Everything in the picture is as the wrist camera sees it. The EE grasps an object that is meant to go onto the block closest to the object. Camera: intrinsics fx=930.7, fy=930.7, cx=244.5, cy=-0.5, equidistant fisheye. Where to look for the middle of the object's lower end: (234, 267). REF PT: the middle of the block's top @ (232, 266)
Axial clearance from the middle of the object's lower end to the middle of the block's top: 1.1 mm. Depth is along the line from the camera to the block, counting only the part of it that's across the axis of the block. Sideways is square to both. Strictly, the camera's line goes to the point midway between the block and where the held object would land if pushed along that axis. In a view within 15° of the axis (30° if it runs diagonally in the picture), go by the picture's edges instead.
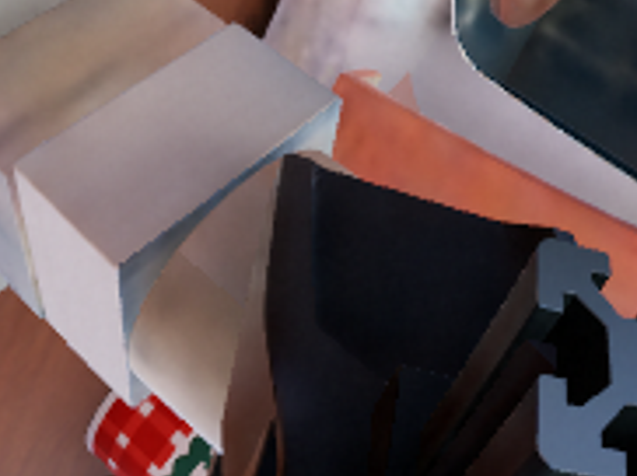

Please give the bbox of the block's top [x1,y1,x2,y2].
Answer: [117, 95, 346, 412]

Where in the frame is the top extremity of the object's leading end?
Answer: (327, 157)

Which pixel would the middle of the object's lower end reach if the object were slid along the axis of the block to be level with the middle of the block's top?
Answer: (226, 260)

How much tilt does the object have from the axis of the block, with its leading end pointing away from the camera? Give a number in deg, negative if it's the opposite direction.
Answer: -1

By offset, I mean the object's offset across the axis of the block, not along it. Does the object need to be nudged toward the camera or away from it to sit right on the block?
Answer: Away from it

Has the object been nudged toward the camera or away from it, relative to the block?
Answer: Toward it
